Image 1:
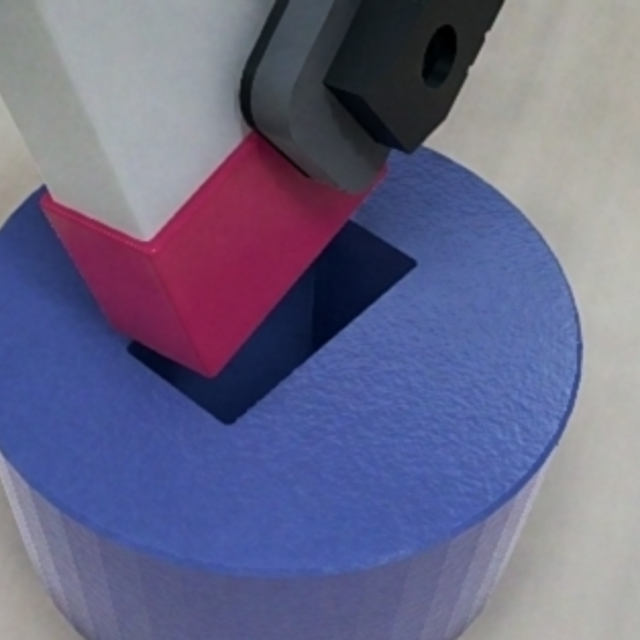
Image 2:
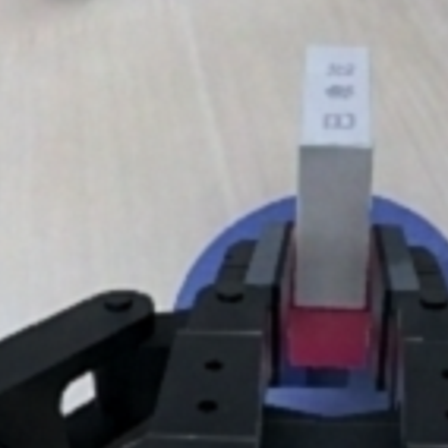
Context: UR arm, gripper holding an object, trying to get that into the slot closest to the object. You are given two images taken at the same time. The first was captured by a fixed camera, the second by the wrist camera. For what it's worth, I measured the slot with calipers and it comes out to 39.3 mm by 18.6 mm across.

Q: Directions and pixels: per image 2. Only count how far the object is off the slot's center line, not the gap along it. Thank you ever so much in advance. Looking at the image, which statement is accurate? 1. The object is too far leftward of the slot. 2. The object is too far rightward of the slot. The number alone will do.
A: 2
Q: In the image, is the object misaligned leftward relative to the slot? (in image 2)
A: No
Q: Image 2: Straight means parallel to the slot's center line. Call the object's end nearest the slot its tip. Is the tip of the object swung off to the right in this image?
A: No.
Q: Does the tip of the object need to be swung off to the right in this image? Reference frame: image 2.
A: Yes.
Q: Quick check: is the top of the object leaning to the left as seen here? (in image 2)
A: No.
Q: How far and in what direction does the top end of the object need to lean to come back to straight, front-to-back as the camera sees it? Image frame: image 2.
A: 7.5° toward the camera
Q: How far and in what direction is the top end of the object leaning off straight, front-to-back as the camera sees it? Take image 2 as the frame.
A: 7.5° away from the camera
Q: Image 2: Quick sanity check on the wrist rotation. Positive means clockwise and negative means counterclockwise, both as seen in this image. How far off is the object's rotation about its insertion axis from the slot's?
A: -3.8°
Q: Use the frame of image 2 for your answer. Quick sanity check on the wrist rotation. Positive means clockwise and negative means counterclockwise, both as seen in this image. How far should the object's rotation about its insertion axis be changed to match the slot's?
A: 3.8°
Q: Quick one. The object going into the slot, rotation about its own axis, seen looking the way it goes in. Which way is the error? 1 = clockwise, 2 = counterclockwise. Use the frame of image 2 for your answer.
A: 2
